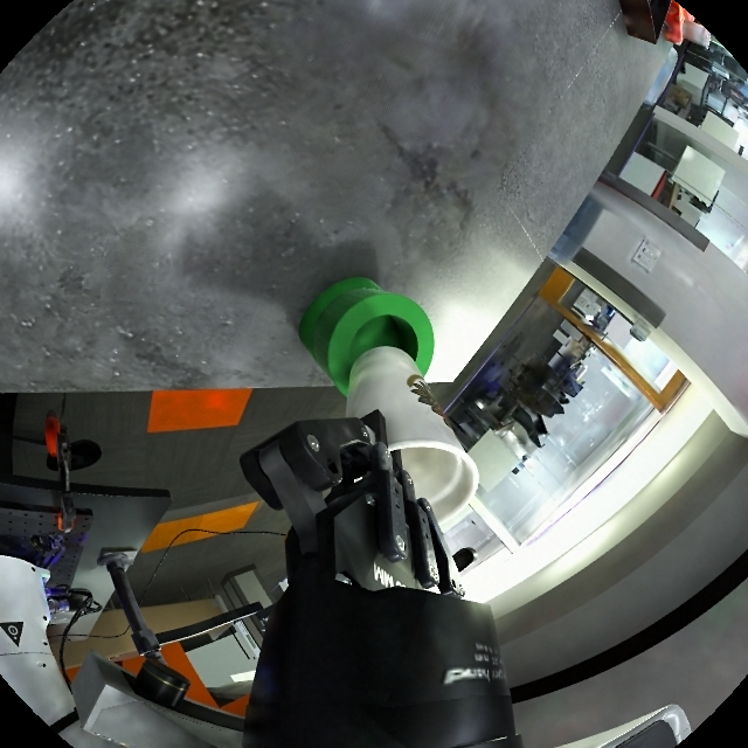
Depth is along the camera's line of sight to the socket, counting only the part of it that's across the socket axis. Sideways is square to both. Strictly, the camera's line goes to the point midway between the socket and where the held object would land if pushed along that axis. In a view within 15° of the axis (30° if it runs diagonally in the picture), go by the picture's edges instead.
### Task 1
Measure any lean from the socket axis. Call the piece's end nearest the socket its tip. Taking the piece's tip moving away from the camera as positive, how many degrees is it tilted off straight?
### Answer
9°

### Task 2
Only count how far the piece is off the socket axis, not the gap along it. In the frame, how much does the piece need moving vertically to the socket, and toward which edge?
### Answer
19.6 mm, toward the top edge

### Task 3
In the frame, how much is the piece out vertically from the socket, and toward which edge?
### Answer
19.6 mm, toward the bottom edge

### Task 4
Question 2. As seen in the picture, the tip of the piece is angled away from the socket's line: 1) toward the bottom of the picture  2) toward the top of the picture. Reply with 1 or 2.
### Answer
2

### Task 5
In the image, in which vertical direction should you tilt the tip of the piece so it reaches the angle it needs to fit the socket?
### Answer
Down

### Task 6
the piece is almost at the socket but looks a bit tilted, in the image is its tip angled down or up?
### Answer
its tip is angled up.
